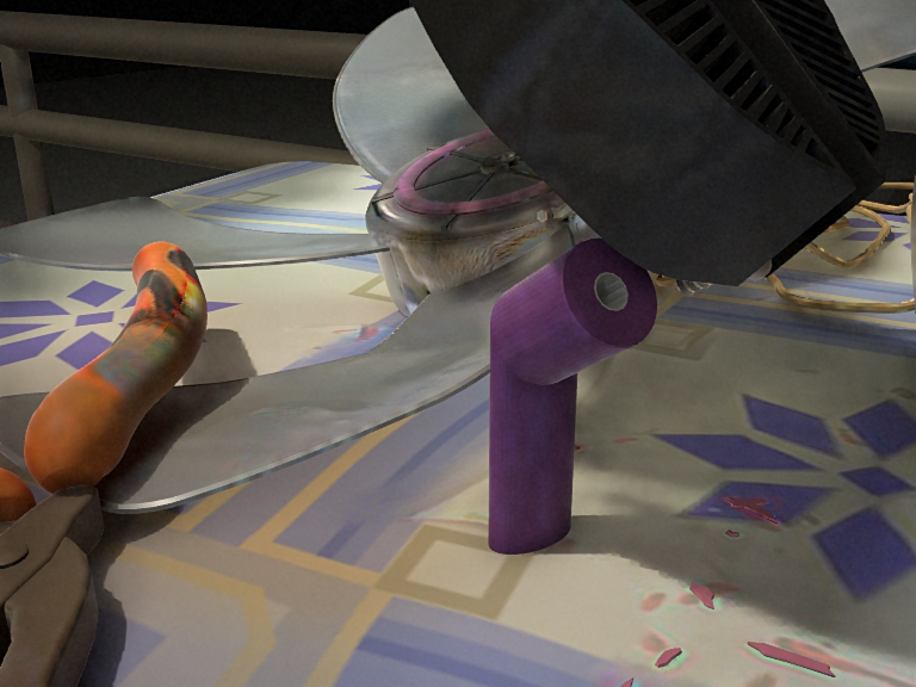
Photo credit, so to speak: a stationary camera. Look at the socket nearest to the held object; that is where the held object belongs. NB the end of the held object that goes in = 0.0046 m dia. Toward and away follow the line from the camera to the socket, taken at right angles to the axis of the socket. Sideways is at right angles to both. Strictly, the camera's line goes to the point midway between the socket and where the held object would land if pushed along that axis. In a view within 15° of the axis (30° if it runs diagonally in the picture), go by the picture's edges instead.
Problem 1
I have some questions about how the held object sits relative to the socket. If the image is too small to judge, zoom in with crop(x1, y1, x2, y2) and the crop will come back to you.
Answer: crop(570, 250, 730, 410)
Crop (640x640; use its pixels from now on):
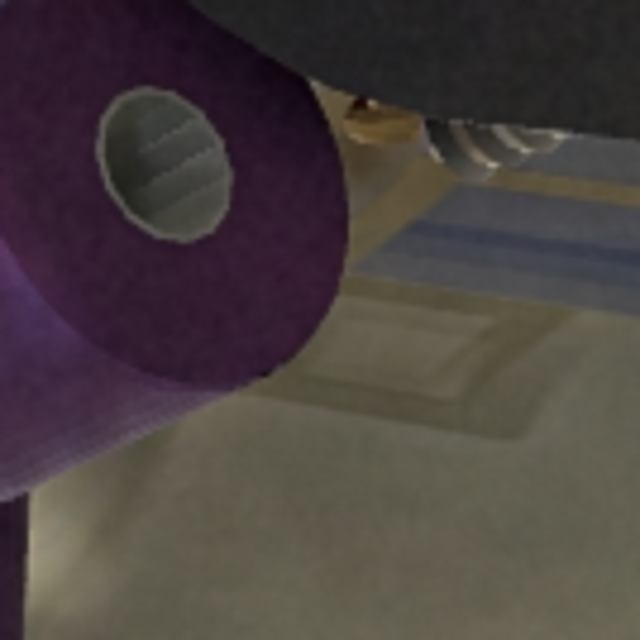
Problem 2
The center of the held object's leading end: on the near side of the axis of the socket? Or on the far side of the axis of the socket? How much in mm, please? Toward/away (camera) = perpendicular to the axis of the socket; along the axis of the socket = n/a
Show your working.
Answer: Leading end at (419, 145), socket at (165, 164)
Gap along the axis ≈ 8.4 mm
Pushed straight in, it lands at (287, 215)
Its miss has a component of 81.8 px to the far side
Scale that way ≈ 18.06 px/mm
Offset = 81.8 / 18.06 = 4.5 mm
=> 4.5 mm to the far side
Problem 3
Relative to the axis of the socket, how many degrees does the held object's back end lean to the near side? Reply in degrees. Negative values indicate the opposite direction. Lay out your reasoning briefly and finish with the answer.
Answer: If it were straight, the held object would be seen about 46° from end-on
It's seen about 57° from end-on
Its back end leans 57 - 46 = 11° to the far side, so its leading end points to the near side
=> -11
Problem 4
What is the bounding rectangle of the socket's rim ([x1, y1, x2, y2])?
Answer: [103, 93, 225, 235]
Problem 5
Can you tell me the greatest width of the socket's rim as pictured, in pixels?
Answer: 148
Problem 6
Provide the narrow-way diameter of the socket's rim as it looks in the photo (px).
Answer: 111
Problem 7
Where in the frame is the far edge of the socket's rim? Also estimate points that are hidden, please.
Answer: (214, 138)
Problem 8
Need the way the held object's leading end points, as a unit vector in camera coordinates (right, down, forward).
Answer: [-0.62, 0.31, 0.72]
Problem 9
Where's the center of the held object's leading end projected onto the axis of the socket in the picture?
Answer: (293, 91)
